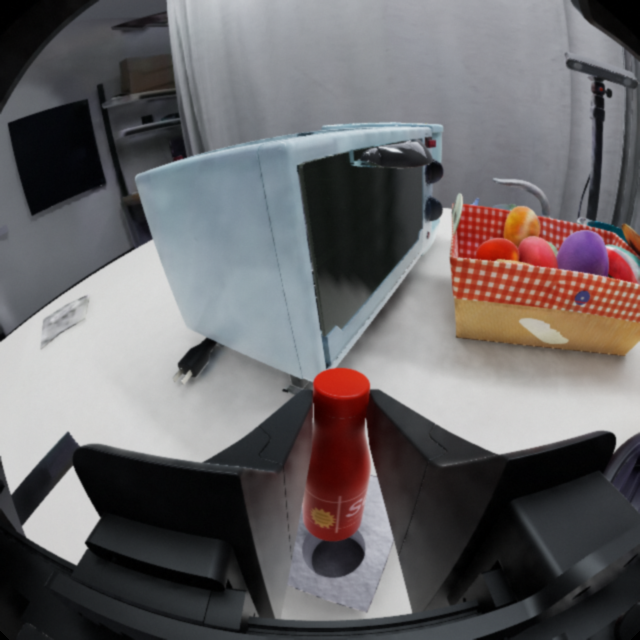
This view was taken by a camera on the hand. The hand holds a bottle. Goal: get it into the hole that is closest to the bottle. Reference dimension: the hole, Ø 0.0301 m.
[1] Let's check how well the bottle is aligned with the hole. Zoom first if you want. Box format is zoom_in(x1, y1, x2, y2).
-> zoom_in(160, 310, 450, 600)
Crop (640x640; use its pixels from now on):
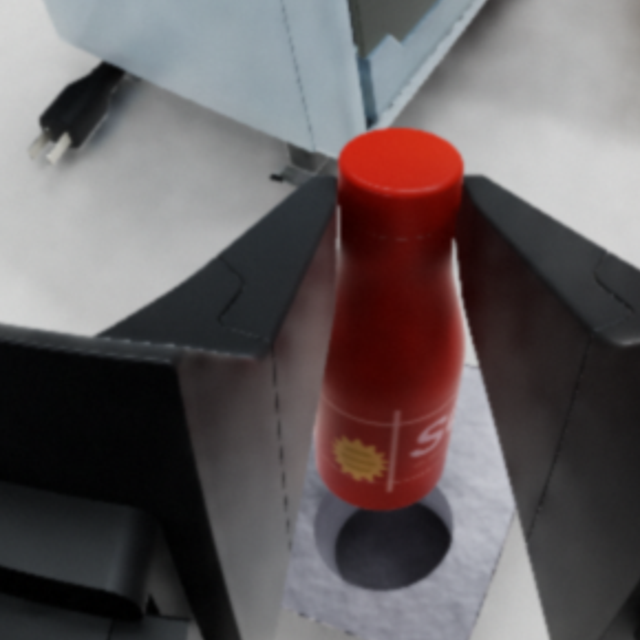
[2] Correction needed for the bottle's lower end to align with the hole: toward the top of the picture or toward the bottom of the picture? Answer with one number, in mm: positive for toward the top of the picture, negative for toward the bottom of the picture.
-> -14.6
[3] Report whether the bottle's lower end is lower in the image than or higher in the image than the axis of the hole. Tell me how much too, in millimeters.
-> Higher, 14.6 mm
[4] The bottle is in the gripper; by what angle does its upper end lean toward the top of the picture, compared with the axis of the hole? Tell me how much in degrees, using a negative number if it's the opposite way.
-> +16
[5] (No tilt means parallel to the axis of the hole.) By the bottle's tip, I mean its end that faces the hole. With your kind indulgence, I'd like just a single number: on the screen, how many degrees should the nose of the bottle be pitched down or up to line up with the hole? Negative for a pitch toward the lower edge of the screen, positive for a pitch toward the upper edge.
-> +16°
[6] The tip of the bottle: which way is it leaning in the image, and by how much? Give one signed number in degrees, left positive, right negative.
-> 7°
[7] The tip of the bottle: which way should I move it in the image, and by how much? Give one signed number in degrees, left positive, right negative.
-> -7°
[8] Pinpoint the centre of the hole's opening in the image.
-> [383, 527]
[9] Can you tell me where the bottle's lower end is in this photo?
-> [380, 462]
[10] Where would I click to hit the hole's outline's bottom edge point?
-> [384, 591]
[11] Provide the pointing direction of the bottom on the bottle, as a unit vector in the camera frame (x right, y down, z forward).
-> [-0.02, 0.94, 0.34]
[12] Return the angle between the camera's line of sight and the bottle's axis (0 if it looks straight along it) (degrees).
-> 33°
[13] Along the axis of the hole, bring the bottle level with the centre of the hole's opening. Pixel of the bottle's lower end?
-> [381, 467]
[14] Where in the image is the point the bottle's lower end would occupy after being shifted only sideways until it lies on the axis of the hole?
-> [381, 523]
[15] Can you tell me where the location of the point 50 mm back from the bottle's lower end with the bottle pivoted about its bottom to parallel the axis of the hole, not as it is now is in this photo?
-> [353, 373]
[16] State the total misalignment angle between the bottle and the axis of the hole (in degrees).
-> 17°
